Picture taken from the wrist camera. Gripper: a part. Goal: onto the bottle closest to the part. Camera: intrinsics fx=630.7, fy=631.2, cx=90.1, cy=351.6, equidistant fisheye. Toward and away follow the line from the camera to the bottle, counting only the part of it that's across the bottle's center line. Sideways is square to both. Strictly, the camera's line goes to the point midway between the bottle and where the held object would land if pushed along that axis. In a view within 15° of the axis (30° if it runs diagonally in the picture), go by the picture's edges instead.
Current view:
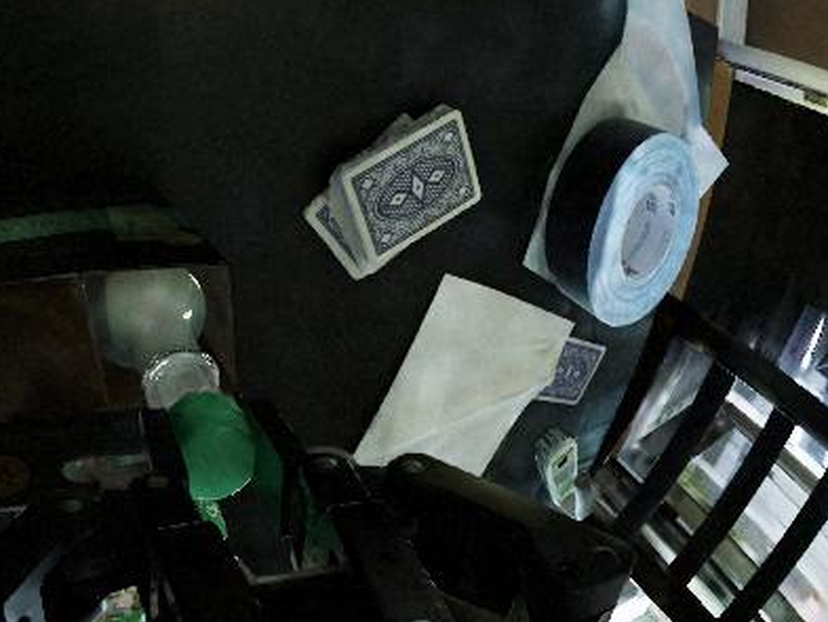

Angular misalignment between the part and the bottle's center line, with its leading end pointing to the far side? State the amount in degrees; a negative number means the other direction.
7

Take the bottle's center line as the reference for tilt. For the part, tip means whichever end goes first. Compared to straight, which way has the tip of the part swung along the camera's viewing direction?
Away from the camera
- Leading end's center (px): x=202, y=429
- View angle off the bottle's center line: 40°
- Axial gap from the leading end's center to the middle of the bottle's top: 12.6 mm
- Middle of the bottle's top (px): x=194, y=413

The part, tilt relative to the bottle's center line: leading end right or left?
Right

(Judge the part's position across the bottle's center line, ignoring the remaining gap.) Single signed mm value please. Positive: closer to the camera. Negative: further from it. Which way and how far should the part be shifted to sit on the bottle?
-4.1
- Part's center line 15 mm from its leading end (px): x=212, y=459
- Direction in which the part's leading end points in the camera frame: [-0.03, -0.43, 0.90]
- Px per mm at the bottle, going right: 3.2
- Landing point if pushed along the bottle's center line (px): x=190, y=404
